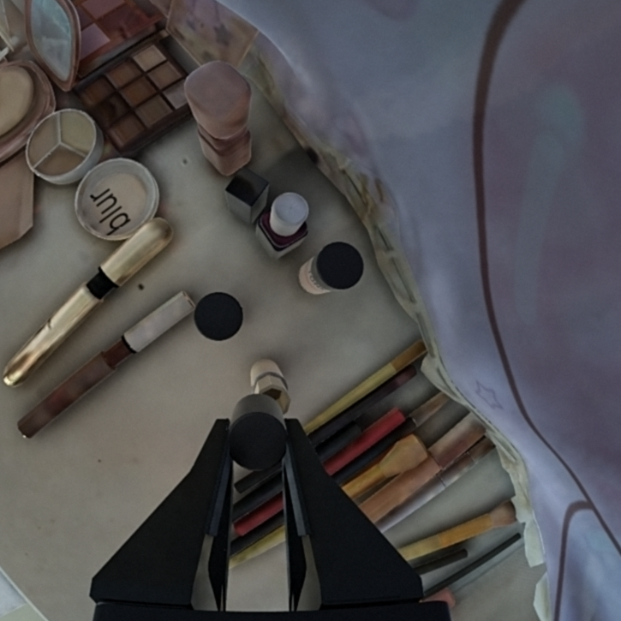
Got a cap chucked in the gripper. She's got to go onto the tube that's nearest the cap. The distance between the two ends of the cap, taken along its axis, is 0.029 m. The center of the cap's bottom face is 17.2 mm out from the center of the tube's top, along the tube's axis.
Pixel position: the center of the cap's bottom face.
(257,418)
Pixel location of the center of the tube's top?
(273,401)
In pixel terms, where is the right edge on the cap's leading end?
(283,418)
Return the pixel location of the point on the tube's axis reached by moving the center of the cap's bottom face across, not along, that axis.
(275,411)
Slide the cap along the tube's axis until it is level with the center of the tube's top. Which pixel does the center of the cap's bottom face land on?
(256,407)
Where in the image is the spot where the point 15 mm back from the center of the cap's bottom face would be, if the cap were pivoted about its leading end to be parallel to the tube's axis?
(258,429)
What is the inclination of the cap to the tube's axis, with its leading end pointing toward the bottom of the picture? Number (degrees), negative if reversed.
0
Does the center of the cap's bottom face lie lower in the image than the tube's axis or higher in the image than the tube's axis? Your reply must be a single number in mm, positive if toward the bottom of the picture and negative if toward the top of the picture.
2.4
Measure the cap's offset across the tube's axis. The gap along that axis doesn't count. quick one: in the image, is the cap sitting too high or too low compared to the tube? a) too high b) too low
b
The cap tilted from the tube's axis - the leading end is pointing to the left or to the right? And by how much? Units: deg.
1 degree right
